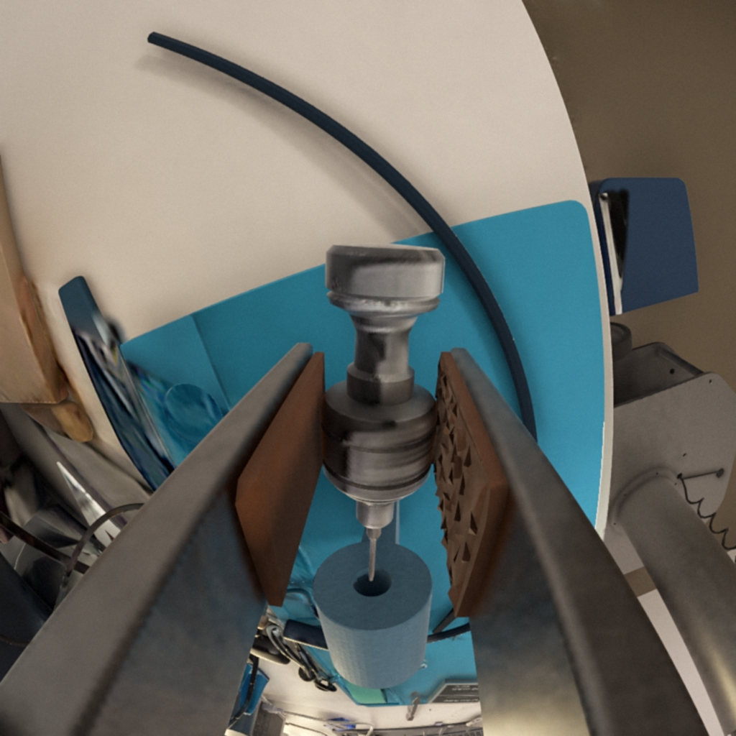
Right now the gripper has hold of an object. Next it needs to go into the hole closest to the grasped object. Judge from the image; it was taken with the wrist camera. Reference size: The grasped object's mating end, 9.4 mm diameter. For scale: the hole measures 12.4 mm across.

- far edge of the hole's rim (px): (370, 567)
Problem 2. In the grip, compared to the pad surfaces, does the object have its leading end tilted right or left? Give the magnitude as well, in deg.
left, 1.0°
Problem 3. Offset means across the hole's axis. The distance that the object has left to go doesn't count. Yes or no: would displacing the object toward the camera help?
No
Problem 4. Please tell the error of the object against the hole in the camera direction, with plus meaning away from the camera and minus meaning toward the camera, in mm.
-3.4 mm
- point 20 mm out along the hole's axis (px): (368, 539)
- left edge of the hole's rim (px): (352, 582)
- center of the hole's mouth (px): (372, 581)
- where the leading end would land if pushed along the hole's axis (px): (371, 590)
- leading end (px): (371, 580)
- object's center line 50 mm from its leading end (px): (378, 441)
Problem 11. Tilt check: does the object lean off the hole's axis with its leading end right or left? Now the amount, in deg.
left, 4.8°
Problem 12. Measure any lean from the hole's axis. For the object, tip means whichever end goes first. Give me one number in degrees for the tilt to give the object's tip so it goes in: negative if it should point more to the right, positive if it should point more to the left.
-4.8°
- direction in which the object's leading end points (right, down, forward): [-0.03, 0.94, 0.35]
